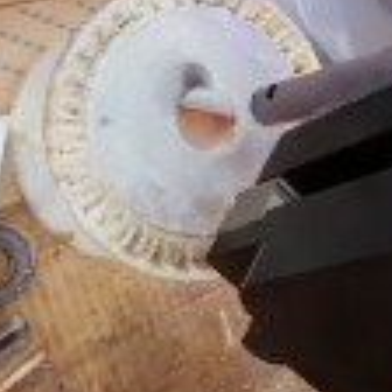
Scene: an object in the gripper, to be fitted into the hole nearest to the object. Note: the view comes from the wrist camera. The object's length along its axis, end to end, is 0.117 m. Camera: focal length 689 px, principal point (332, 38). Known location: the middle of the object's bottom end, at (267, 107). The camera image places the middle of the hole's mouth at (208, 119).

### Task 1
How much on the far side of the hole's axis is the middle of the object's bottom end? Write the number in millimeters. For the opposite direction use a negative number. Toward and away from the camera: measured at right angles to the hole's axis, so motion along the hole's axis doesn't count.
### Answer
-7

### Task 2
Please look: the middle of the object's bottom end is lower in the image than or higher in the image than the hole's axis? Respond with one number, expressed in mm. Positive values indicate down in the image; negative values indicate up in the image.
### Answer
1

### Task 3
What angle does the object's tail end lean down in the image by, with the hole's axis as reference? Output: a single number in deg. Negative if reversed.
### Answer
-1

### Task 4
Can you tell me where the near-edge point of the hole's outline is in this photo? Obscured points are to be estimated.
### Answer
(177, 126)

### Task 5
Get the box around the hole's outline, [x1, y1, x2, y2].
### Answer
[176, 86, 237, 152]

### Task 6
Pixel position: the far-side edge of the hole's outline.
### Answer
(236, 112)

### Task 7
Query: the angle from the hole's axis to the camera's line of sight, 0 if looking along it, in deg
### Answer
25°

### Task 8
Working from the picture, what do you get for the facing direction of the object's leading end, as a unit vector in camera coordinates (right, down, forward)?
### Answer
[-0.56, 0.21, 0.80]

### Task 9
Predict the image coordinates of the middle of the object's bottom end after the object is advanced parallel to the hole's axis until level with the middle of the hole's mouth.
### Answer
(192, 125)
